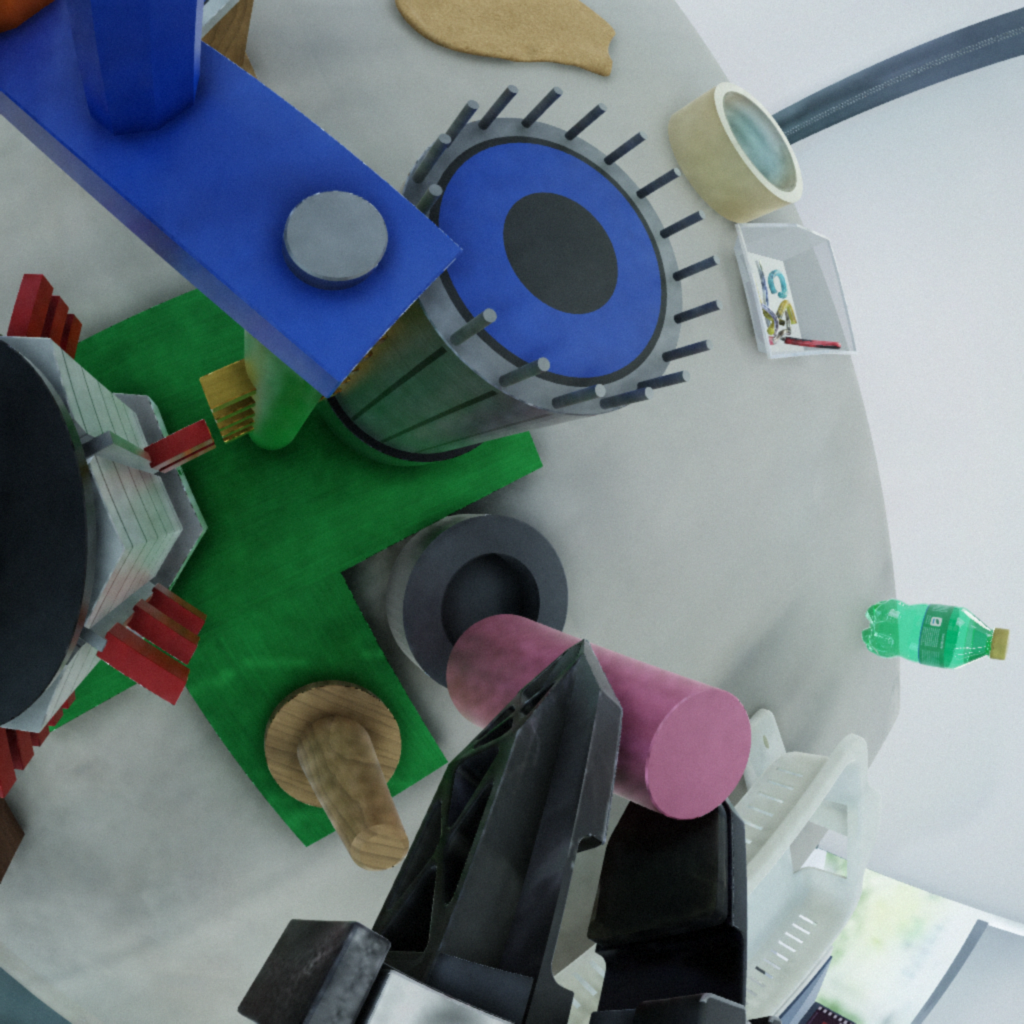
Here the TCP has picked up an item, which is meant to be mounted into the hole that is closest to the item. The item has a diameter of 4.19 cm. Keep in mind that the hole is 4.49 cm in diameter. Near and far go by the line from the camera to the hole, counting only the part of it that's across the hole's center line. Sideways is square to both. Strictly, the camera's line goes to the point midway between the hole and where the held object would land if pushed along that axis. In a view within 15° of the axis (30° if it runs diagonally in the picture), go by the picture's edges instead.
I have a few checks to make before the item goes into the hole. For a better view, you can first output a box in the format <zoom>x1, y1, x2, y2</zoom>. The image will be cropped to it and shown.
<zoom>240, 450, 790, 1000</zoom>
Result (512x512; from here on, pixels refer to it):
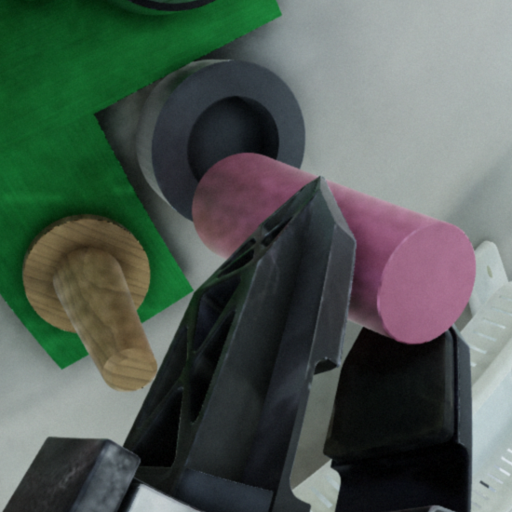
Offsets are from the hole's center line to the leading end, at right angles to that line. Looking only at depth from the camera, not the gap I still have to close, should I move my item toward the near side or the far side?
Toward the far side.
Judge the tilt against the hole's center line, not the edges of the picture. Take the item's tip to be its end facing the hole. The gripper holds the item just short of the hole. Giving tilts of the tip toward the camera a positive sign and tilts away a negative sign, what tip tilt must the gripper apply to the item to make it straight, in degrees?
+12°
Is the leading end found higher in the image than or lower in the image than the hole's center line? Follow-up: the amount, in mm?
20 mm lower
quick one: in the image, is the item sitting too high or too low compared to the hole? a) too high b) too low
b
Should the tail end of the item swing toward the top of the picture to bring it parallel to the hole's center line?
No
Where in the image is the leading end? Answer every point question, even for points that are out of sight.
(246, 208)
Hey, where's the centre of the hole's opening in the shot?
(235, 147)
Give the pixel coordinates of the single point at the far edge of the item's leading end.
(292, 227)
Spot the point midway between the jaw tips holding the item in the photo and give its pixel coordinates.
(353, 234)
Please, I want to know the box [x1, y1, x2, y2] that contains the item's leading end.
[191, 152, 297, 261]
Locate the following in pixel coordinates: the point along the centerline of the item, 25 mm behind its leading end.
(271, 219)
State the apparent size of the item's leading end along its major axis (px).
110
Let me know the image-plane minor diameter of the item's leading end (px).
104
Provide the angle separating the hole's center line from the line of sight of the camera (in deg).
29
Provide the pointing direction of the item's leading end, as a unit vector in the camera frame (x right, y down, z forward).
[-0.34, 0.14, 0.93]
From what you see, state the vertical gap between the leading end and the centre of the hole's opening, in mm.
33
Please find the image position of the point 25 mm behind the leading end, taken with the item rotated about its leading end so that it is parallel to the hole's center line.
(282, 228)
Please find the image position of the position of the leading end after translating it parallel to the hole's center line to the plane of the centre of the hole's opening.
(211, 186)
